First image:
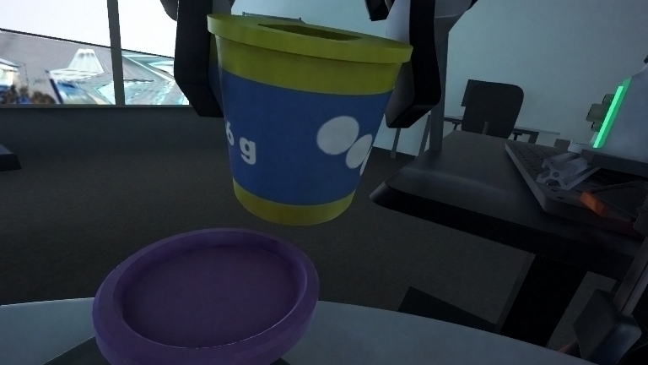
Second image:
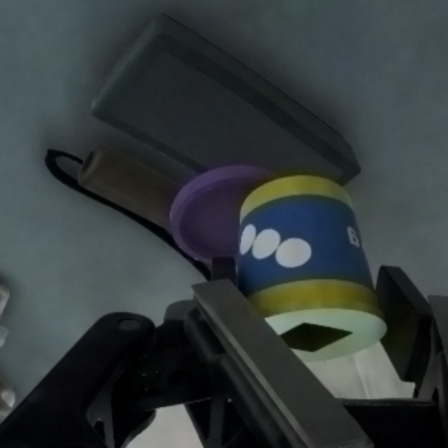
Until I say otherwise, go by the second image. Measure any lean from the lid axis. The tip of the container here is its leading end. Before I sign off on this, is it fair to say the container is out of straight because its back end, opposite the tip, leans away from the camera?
Yes
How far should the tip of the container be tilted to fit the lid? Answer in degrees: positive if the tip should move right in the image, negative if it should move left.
-4°
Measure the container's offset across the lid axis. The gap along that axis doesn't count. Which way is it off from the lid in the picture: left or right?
Right
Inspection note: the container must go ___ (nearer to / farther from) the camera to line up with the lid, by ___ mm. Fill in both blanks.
Farther from, 19.8 mm
